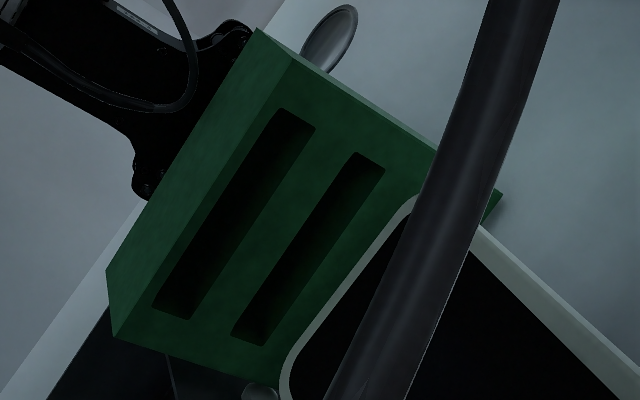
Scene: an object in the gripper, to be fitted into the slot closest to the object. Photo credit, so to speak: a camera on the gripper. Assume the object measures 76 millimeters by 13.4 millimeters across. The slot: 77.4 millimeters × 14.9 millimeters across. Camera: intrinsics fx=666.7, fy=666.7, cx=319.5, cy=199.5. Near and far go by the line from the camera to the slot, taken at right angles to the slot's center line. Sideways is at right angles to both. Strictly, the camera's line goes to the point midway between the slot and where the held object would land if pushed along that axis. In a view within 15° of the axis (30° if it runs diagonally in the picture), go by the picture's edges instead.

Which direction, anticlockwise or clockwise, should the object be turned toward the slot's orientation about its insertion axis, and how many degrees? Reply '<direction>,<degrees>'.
anticlockwise,2.3
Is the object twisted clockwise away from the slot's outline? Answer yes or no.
Yes
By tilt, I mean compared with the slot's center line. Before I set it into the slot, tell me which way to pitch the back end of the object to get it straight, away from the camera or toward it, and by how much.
Away from the camera by 4.5°
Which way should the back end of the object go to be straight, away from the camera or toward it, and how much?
Away from the camera, 4.5 degrees.
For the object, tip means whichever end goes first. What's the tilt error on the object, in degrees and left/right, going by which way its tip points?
2.1° right
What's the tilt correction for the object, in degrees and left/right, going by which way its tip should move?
2.1° left
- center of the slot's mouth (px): [305, 253]
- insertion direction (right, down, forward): [-0.33, -0.43, 0.84]
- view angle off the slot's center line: 36.0 degrees
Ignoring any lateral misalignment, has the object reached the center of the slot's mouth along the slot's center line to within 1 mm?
no
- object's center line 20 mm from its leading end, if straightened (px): [386, 326]
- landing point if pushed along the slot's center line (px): [326, 241]
